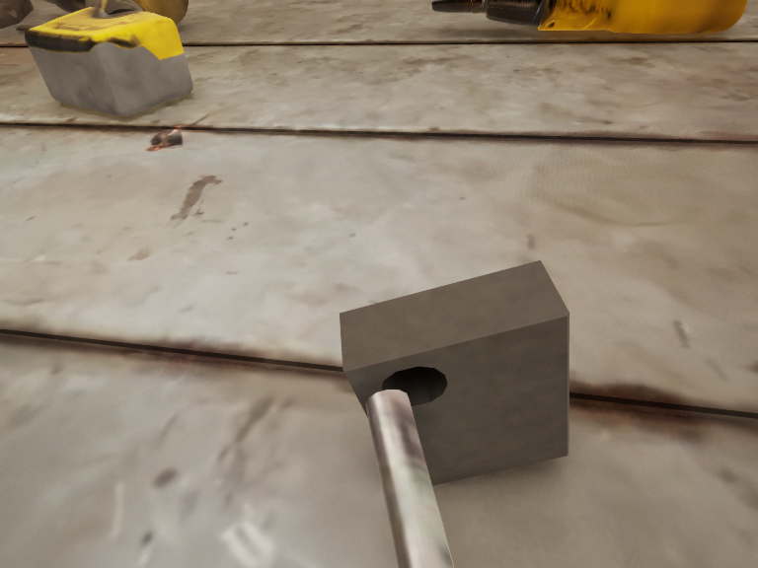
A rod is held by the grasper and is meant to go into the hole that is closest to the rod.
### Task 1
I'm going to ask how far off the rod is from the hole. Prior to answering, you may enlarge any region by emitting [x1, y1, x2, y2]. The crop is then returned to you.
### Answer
[260, 250, 500, 490]
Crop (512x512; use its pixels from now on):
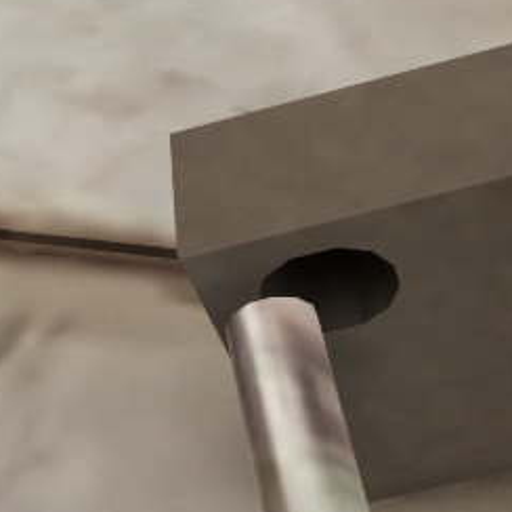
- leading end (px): [271, 321]
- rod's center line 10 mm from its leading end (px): [285, 414]
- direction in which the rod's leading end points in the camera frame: [-0.12, -0.71, 0.69]
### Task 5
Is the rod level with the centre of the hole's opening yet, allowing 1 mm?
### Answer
no
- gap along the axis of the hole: 5 mm
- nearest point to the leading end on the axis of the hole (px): [336, 334]
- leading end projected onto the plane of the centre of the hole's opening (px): [266, 278]
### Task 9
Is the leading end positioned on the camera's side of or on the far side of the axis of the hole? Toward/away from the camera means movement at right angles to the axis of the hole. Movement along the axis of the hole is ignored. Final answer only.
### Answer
camera's side
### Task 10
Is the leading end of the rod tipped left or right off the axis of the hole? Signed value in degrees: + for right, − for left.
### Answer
0
